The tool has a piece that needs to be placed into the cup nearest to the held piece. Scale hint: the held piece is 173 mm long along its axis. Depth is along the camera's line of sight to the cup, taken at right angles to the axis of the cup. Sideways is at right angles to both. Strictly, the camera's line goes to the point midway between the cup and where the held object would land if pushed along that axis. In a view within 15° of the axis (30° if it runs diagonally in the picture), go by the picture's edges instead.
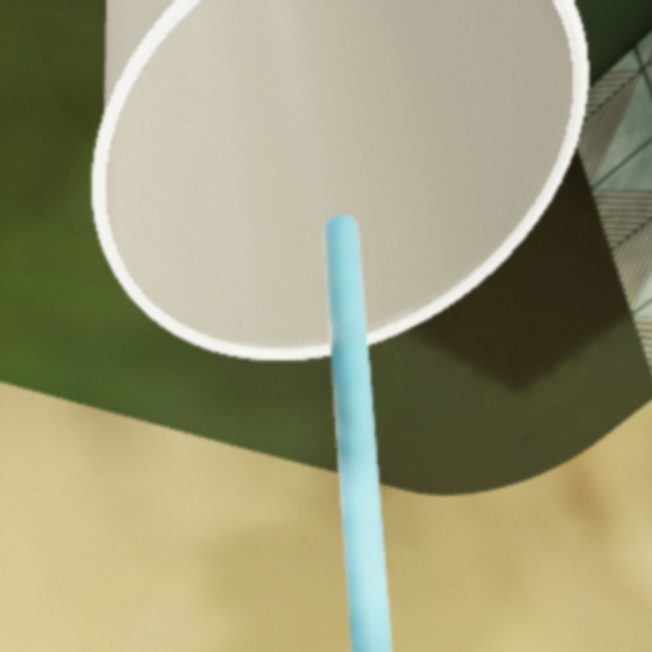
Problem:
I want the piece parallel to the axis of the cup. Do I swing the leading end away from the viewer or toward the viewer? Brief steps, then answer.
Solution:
Leading end at (340, 225)
50 mm back along its center line: (356, 449)
If it were straight, that would be at (387, 435)
The difference has a component of 6.2 px away from the viewer
At about 3.46 px/mm, that's 6.2 / 3.46 = 1.8 mm
Its back end leans asin(1.8 / 50) = 2° that way, so its leading end points toward the viewer
Answer: away
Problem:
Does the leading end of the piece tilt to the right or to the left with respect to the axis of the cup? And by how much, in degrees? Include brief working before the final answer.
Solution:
Leading end at (340, 225)
50 mm back along its center line: (356, 449)
If it were straight, that would be at (387, 435)
The difference has a component of 33.8 px to the left
At about 5.85 px/mm, that's 33.8 / 5.85 = 5.8 mm
Its back end leans asin(5.8 / 50) = 7° that way, so its leading end points to the right
Answer: 7° right
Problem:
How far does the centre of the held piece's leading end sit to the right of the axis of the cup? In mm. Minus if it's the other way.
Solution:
-0.7
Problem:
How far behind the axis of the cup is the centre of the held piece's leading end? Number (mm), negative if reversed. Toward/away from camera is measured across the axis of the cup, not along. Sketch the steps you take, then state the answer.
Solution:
Leading end at (340, 225), cup at (333, 182)
Gap along the axis ≈ 17.5 mm
Pushed straight in, it lands at (325, 160)
Its miss has a component of 23.8 px toward the viewer
Scale that way ≈ 4.22 px/mm
Offset = 23.8 / 4.22 = 5.6 mm
Answer: -5.6
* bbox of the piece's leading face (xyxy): [322, 211, 358, 239]
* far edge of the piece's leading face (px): (343, 238)
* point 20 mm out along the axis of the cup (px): (350, 256)
